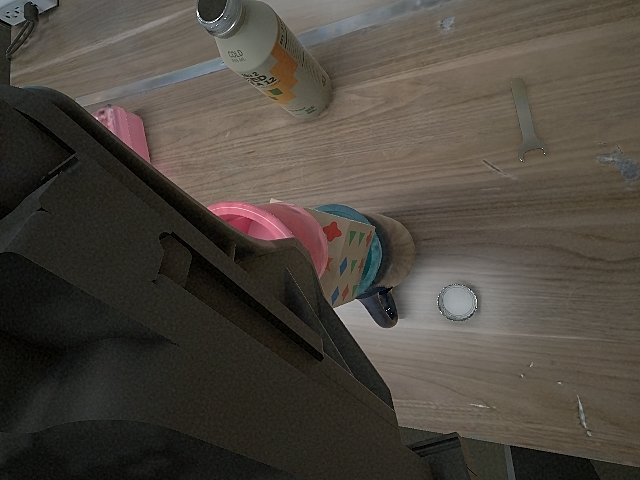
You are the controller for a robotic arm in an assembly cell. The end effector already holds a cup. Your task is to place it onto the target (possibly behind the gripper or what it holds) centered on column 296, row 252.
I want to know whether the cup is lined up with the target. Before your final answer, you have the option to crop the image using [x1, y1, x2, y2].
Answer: [170, 120, 430, 380]
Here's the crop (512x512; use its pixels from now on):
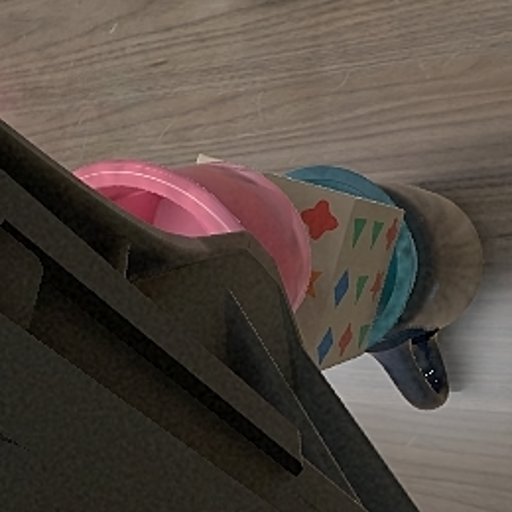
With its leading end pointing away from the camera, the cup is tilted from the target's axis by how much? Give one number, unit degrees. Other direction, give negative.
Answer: 0.1
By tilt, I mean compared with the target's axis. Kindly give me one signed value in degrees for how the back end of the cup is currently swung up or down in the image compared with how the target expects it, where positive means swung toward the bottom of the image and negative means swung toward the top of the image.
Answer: +18.8°
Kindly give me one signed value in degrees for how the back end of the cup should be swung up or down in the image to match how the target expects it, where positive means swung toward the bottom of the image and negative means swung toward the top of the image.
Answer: -18.8°
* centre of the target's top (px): [249, 261]
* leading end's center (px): [228, 249]
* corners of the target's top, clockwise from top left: [197, 152], [357, 196], [305, 380], [153, 319]
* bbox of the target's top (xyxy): [153, 152, 357, 380]
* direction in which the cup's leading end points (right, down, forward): [0.38, -0.29, 0.88]
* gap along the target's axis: 15 mm
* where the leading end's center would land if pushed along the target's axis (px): [251, 250]
